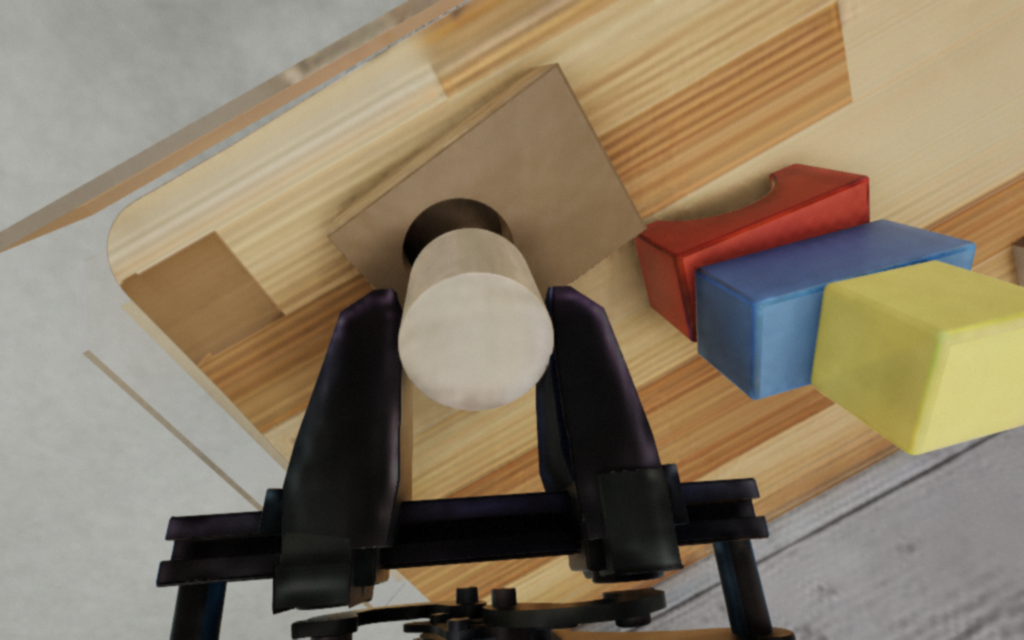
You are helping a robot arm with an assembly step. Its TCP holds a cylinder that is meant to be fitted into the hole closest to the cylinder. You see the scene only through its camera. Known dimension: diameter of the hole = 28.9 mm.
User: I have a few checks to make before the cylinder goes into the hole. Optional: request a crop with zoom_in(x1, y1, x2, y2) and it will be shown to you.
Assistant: zoom_in(340, 110, 600, 370)
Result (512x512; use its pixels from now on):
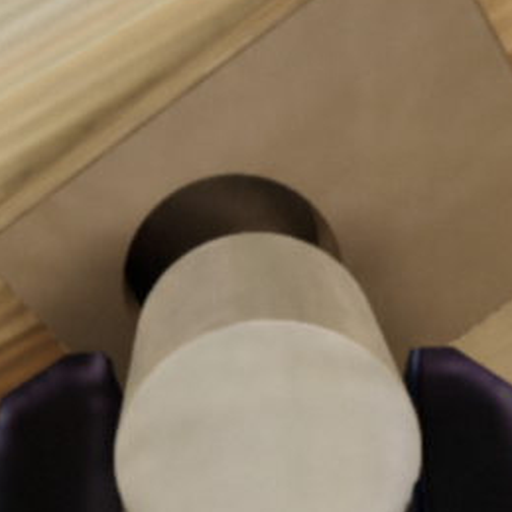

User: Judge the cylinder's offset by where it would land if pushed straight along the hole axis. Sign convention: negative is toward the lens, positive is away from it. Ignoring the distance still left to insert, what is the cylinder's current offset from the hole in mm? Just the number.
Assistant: 3.3

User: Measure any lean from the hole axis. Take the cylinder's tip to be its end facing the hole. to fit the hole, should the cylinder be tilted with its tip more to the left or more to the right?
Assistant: left

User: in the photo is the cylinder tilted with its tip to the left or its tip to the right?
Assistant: right

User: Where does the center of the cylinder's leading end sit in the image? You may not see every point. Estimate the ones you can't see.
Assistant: [257, 348]

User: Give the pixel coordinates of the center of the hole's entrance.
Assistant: [236, 285]

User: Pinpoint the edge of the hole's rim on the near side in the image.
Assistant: [194, 181]

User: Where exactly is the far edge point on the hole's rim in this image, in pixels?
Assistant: [273, 380]

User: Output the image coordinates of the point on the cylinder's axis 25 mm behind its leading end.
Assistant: [268, 442]

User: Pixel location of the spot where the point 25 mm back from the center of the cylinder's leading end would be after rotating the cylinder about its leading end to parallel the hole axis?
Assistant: [292, 436]

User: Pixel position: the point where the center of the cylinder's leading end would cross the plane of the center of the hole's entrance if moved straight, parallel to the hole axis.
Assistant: [242, 309]
